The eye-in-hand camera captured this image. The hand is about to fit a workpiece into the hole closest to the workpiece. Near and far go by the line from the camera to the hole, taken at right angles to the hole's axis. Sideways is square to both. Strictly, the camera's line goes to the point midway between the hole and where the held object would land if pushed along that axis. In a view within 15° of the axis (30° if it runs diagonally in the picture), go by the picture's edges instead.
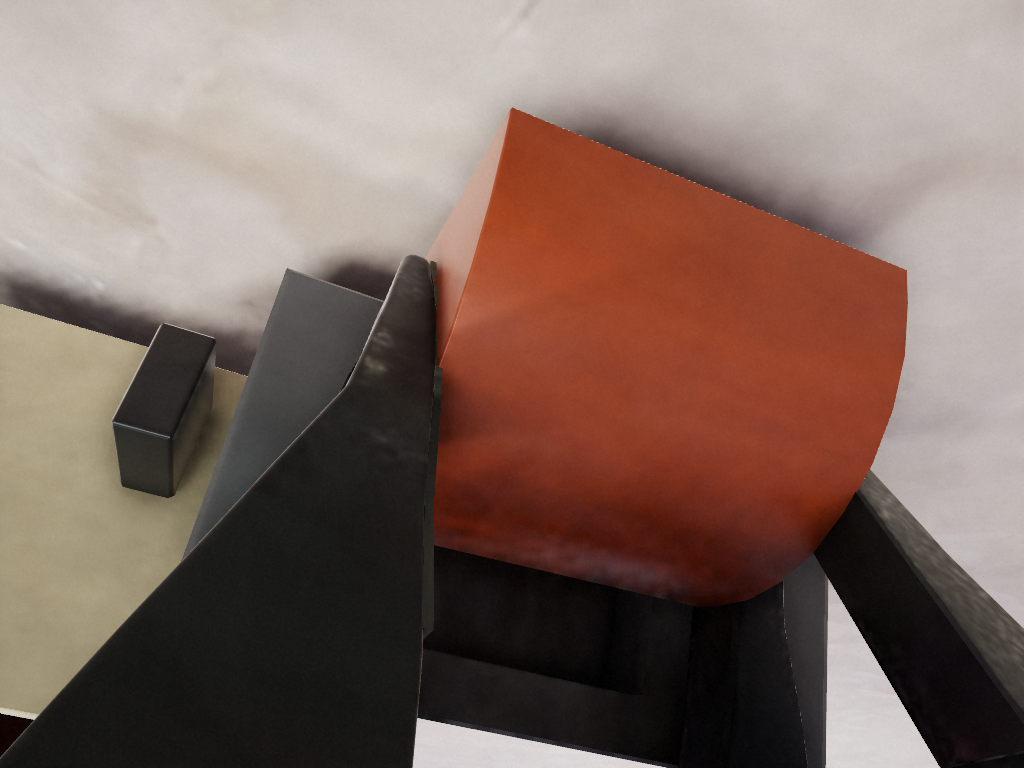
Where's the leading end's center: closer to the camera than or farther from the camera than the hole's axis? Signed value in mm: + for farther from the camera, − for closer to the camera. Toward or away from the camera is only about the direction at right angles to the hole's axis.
11.0

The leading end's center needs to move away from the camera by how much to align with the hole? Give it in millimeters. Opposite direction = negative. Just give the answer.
-11.0

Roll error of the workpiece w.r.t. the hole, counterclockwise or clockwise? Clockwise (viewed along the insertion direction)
Counterclockwise

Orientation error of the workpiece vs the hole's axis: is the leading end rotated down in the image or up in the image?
Up

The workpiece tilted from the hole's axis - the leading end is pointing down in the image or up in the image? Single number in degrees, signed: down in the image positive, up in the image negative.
-2
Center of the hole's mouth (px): (500, 520)
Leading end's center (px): (559, 438)
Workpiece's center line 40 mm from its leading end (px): (715, 348)
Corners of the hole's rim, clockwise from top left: (362, 347), (669, 445), (642, 697), (282, 616)
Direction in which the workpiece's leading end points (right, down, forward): [-0.36, 0.30, 0.89]
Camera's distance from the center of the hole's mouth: 12.1 cm
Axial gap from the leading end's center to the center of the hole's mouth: 10.0 mm
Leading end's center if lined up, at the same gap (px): (523, 508)
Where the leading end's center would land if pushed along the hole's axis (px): (535, 454)
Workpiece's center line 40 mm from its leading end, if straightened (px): (711, 338)
